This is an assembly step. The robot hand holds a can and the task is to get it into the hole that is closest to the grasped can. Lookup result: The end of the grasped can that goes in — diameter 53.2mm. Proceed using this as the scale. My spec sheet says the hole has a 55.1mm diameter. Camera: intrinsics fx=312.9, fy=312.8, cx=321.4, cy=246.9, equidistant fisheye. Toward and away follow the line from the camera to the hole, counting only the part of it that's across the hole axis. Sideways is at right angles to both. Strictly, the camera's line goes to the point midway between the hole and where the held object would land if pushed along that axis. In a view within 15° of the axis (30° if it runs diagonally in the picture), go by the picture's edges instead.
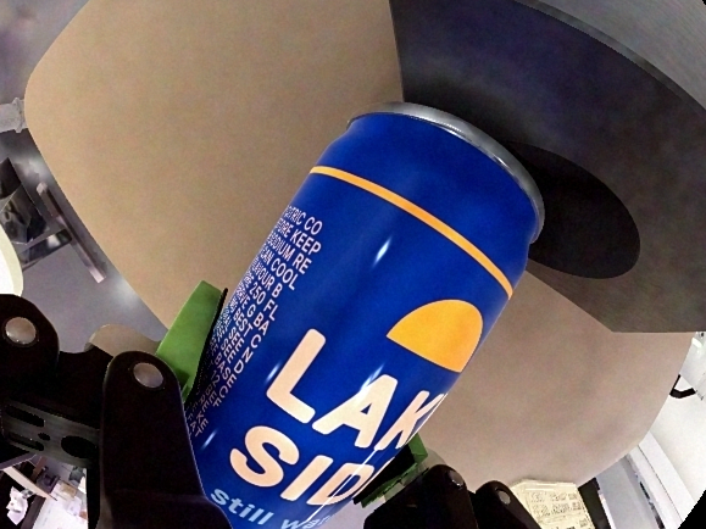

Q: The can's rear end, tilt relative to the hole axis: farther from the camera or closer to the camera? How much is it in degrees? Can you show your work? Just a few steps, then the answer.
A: Leading end at (446, 172)
50 mm back along its center line: (335, 351)
If it were straight, that would be at (332, 353)
The difference has a component of 3.2 px farther from the camera
At about 1.24 px/mm, that's 3.2 / 1.24 = 2.6 mm
Its rear end leans asin(2.6 / 50) = 3° that way, so its leading end points closer to the camera
Answer: Farther, 3°

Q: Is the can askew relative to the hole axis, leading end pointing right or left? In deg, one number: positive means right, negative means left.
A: 0
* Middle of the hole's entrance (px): (536, 220)
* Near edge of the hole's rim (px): (584, 168)
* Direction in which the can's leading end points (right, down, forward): [0.54, -0.84, -0.02]
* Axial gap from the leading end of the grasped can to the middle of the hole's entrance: 2.4 mm
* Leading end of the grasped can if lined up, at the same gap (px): (533, 228)
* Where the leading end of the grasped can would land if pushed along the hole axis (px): (450, 164)
